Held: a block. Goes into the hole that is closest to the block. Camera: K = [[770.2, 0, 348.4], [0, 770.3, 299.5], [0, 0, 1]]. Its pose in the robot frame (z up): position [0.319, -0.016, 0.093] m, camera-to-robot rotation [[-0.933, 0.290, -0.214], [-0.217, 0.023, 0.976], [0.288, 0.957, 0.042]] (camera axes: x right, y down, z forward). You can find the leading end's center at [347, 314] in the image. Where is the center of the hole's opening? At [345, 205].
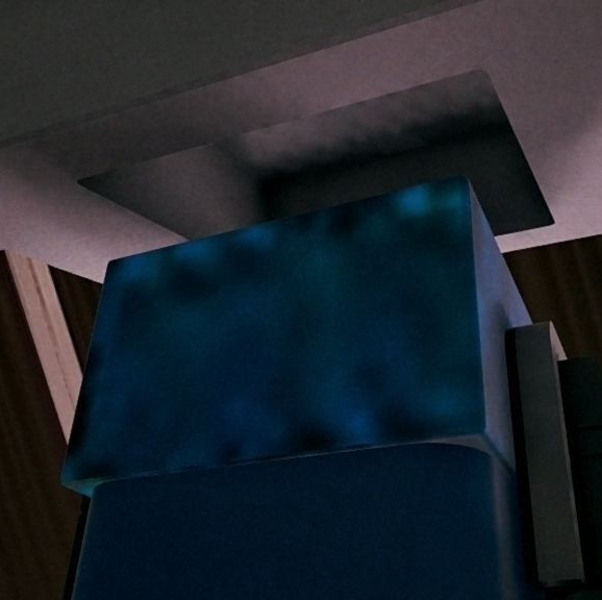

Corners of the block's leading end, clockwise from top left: [104, 260], [466, 171], [548, 358], [276, 400]
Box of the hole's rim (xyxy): [72, 67, 556, 280]
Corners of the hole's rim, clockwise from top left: [72, 181], [484, 67], [556, 224], [270, 280]
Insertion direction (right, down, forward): [-0.07, -0.96, 0.26]
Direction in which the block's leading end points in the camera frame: [0.02, -0.86, 0.51]
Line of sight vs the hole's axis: 68°
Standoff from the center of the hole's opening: 16 mm
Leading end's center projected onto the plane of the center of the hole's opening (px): [341, 233]
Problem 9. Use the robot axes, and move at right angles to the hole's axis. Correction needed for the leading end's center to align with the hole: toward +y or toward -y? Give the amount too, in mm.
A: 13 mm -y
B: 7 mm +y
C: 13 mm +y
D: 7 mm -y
A
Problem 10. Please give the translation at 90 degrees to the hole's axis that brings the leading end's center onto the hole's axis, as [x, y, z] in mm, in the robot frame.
[1.0, -13.2, -3.8]
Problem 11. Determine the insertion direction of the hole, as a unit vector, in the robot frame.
[-0.27, 0.25, -0.93]
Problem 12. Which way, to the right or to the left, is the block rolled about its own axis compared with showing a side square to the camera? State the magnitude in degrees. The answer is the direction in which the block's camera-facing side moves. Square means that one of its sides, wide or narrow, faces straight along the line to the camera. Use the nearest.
24° left
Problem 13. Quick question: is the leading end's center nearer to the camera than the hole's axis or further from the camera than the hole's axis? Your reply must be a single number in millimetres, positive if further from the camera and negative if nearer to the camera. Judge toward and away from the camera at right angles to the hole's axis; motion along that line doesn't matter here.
14
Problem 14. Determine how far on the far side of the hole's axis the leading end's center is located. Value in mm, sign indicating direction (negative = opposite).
14
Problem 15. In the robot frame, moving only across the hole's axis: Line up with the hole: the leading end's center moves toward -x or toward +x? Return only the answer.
+x
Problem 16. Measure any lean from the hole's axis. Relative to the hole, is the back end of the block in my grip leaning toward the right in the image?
No
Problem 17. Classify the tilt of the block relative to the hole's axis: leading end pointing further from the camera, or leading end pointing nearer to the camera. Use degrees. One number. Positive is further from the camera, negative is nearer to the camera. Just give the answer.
16
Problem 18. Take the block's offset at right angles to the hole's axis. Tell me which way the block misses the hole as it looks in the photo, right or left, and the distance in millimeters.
Left, 1 millimeter
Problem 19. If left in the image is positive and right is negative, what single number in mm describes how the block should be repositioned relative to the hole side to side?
-1 mm
